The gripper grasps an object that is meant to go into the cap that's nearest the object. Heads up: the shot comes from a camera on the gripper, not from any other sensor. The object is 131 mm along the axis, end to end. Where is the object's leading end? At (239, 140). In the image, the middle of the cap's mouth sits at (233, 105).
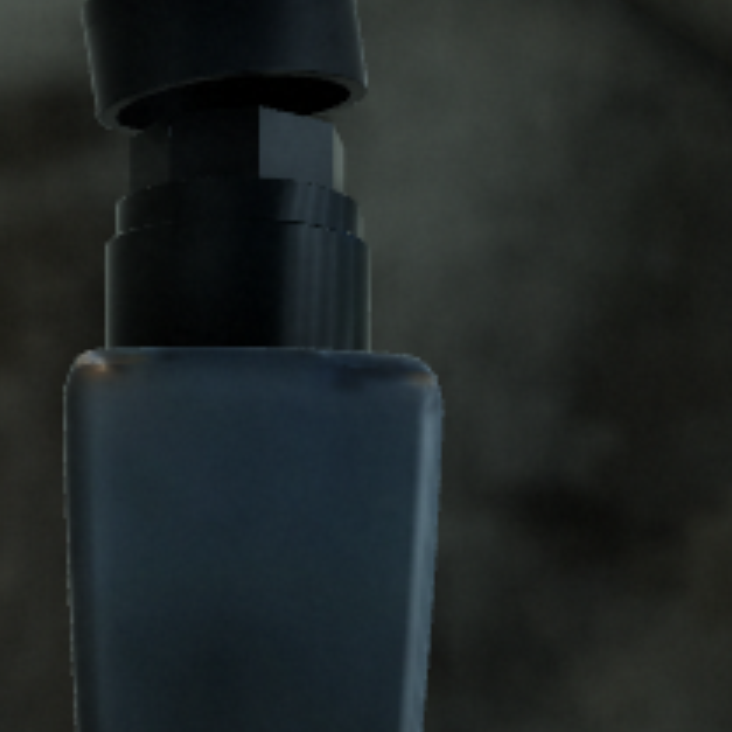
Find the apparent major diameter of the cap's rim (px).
236 px
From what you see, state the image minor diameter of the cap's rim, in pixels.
50 px
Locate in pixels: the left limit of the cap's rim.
(116, 121)
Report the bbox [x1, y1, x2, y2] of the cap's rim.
[117, 74, 351, 131]
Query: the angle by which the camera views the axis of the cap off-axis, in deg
76°
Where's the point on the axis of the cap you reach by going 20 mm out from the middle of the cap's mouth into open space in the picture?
(254, 261)
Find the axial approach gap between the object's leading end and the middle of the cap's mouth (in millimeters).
3.8 mm
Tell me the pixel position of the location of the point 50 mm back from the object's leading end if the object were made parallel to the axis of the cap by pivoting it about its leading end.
(285, 523)
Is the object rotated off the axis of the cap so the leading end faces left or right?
right
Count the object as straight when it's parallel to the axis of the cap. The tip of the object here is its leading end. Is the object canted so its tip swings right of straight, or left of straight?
Right
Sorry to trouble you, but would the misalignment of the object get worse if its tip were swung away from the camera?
Yes
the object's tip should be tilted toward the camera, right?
yes
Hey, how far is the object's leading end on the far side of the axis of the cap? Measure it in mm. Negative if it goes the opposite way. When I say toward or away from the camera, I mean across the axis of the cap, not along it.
4.0
